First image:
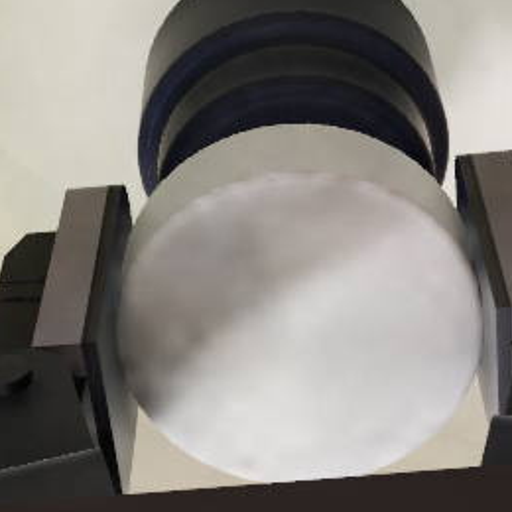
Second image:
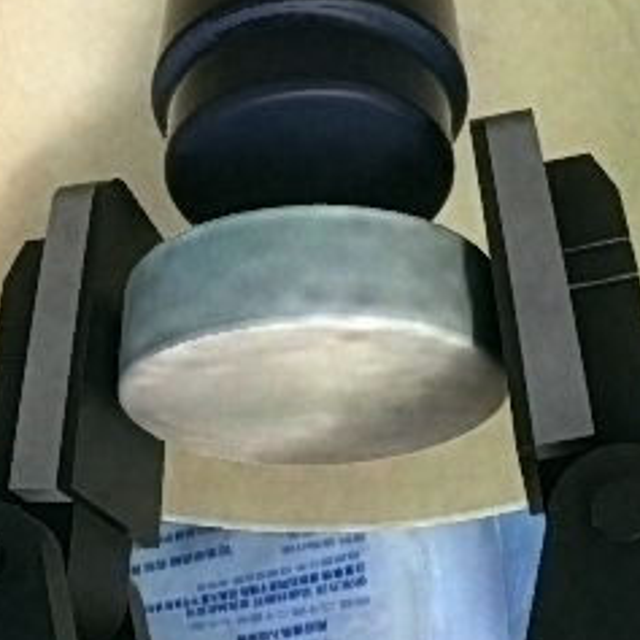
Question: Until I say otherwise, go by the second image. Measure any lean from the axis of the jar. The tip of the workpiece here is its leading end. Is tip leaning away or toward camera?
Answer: toward
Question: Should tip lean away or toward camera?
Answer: away
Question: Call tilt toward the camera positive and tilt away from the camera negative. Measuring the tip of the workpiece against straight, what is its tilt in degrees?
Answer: +4°
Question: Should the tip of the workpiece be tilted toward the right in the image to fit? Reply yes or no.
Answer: yes
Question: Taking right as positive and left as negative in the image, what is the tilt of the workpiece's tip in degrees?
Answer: -2°
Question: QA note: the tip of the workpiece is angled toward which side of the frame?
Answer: Left
